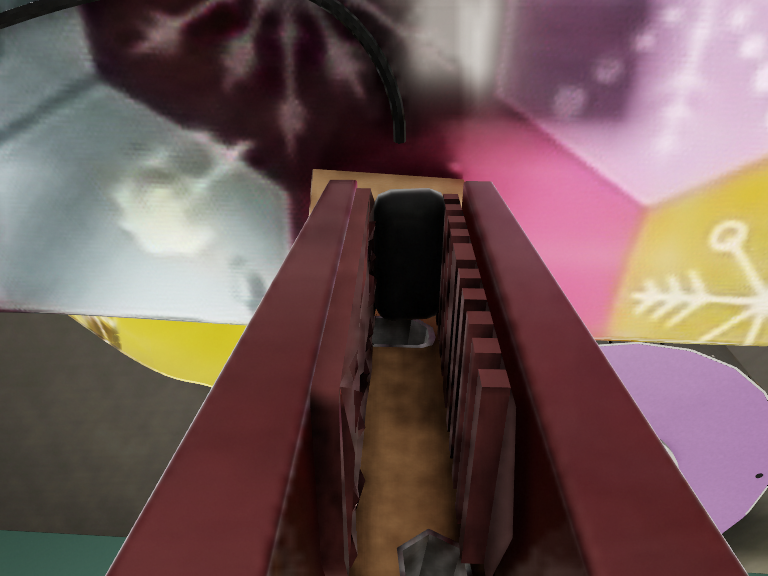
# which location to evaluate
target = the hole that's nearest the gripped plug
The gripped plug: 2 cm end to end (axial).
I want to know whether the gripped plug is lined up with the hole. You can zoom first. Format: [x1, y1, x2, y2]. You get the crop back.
[310, 180, 550, 420]
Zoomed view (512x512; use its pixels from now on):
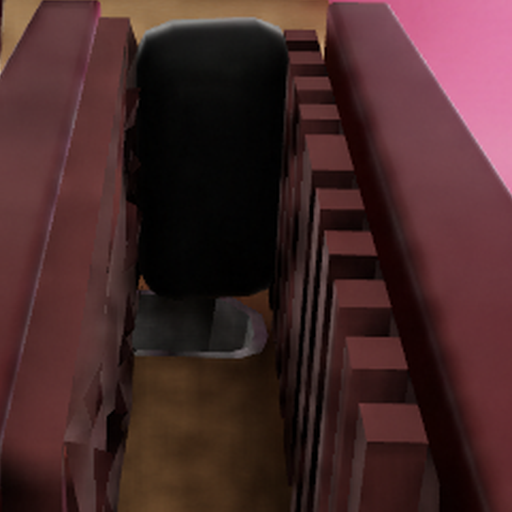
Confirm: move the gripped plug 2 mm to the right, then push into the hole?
Not yet. That move goes the wrong way. Tilt the gripped plug's tail end 6° to the right, pivoting on its leading end. Shift the gripped plug 2 mm to the left. Then push it straight in.
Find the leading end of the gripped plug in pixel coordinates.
[207, 287]
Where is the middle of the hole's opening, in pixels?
[179, 322]
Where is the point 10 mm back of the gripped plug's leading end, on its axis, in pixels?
[211, 163]
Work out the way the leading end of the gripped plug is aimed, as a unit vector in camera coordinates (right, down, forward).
[0.00, 0.85, 0.52]
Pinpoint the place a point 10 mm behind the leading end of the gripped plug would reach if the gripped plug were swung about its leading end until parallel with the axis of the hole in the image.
[226, 163]
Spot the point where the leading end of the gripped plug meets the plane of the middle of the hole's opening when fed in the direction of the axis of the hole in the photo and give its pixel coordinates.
[202, 323]
